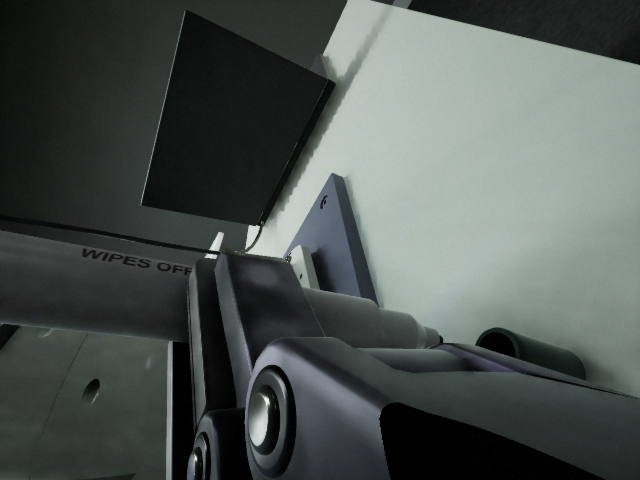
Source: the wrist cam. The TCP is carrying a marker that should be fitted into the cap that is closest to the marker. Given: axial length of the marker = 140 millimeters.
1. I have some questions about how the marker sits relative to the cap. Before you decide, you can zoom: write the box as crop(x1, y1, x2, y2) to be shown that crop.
crop(350, 250, 570, 470)
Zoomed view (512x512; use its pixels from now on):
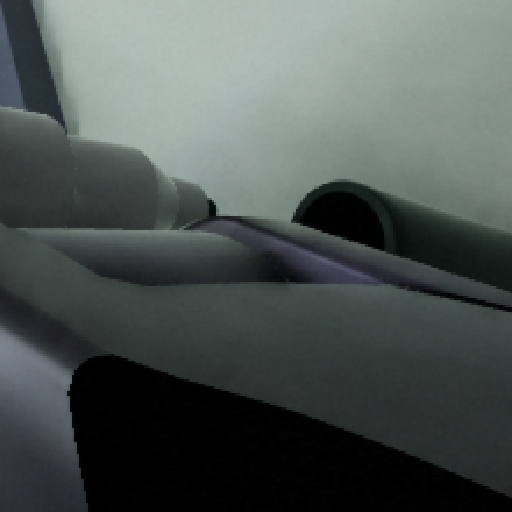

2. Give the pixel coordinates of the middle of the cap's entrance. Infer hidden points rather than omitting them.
(338, 242)

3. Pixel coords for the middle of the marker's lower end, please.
(212, 211)

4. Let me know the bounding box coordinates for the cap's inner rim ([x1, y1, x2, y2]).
[297, 191, 385, 295]

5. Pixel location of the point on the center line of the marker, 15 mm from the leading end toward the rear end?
(128, 198)

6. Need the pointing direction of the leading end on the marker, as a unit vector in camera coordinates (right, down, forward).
[0.89, 0.23, 0.40]

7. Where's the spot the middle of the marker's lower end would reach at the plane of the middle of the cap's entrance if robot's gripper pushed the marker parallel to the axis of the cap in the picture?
(299, 234)

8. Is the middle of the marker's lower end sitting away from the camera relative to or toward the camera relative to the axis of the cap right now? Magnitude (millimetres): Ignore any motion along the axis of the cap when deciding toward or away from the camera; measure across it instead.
away, 6.7 mm

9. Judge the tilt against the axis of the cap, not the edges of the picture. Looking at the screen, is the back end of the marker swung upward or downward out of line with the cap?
downward

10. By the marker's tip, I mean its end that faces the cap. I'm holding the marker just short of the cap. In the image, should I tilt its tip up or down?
Down

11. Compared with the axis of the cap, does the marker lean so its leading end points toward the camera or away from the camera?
away

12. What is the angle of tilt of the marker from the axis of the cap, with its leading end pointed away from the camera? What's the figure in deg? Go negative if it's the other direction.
3
